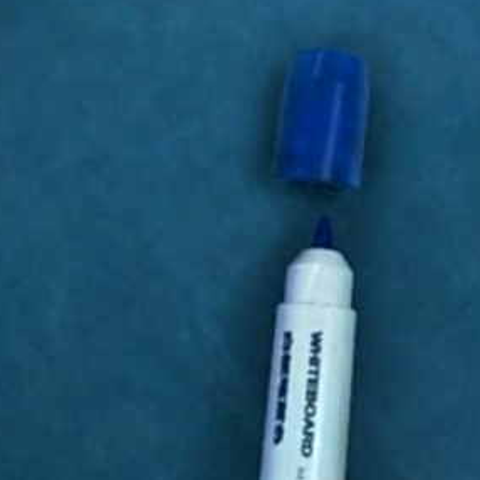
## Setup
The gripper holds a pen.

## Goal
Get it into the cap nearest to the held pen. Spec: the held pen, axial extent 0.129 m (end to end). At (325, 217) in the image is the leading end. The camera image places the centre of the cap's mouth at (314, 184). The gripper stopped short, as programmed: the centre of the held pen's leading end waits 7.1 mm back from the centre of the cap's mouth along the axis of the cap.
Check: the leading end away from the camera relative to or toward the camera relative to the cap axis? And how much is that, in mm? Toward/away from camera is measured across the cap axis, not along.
Unclear from this view: somewhere between 8.0 mm toward and 11.0 mm away. I'd look again from closer, or from another side.
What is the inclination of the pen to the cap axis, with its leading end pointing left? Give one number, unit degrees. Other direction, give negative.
+1
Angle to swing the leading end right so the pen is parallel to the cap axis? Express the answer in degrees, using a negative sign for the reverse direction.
+1
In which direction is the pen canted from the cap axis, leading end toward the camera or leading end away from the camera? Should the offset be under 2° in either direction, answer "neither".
away
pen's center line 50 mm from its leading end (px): (304, 452)
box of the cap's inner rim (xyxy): [283, 180, 346, 189]
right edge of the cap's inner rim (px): (346, 188)
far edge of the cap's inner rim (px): (314, 187)
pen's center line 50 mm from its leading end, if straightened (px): (299, 441)
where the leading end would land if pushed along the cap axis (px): (328, 184)
